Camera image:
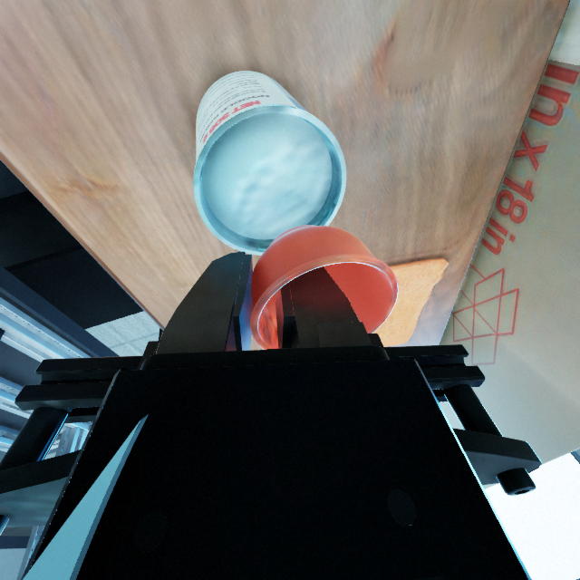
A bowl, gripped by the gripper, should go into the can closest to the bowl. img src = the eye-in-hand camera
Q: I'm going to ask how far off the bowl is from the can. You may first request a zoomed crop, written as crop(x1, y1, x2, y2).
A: crop(160, 80, 430, 350)
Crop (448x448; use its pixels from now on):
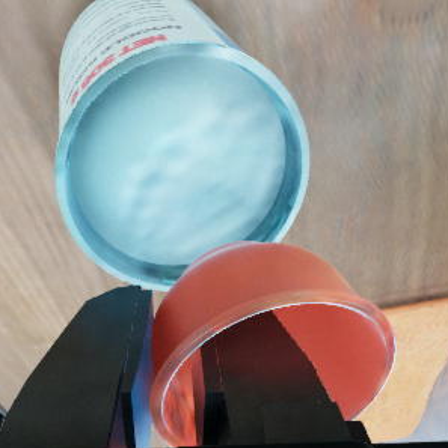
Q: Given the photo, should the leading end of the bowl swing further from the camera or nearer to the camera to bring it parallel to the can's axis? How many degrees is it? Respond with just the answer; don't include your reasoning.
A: 0°
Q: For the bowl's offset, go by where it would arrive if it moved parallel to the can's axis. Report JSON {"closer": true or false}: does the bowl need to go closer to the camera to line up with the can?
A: {"closer": true}
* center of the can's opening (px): [189, 191]
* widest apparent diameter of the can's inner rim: 242 px
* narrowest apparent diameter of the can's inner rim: 225 px
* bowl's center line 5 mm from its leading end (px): [239, 304]
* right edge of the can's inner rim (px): [300, 142]
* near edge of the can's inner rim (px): [137, 66]
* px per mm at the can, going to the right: 4.0
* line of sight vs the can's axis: 28°
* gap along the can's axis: 27 mm
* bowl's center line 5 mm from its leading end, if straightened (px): [239, 305]
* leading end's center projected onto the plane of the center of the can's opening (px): [208, 230]
